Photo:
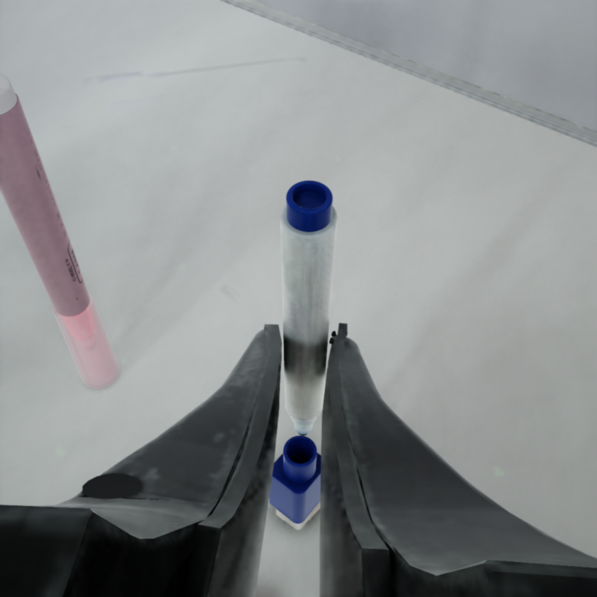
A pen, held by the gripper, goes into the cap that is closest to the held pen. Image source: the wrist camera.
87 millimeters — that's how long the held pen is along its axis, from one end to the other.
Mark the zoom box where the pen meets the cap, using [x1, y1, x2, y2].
[230, 330, 370, 470]
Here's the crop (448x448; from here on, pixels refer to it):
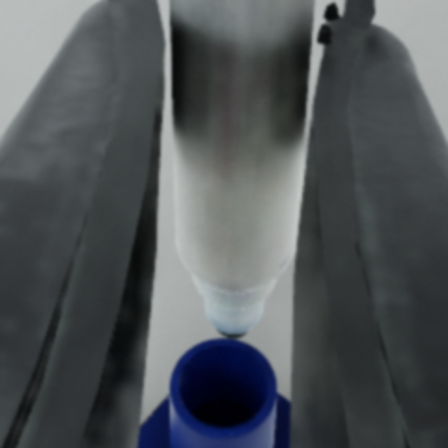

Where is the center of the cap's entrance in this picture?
[223, 385]

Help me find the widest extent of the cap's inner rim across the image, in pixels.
89

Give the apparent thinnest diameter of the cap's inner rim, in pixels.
81

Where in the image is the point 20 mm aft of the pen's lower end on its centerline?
[236, 210]

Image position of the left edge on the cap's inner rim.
[178, 383]

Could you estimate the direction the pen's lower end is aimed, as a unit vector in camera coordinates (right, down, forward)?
[-0.01, 0.60, 0.80]

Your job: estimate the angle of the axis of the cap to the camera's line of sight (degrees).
26

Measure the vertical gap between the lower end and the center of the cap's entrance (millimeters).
4.6

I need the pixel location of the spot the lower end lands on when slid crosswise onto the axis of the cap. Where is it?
[224, 360]

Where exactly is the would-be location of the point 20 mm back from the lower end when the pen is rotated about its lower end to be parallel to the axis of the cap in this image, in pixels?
[238, 201]

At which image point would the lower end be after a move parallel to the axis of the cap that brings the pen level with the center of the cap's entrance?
[232, 352]

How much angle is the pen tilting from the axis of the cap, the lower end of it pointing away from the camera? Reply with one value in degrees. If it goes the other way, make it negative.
2

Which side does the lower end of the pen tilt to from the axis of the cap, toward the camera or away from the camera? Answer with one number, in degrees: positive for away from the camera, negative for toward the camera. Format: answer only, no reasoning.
2

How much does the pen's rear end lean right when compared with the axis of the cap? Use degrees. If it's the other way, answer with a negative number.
0

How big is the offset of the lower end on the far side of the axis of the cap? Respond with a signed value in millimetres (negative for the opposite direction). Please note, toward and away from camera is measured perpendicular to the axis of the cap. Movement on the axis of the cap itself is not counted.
3.0

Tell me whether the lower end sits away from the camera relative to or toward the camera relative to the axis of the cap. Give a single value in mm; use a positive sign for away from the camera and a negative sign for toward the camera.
3.0

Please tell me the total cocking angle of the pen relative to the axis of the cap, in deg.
2
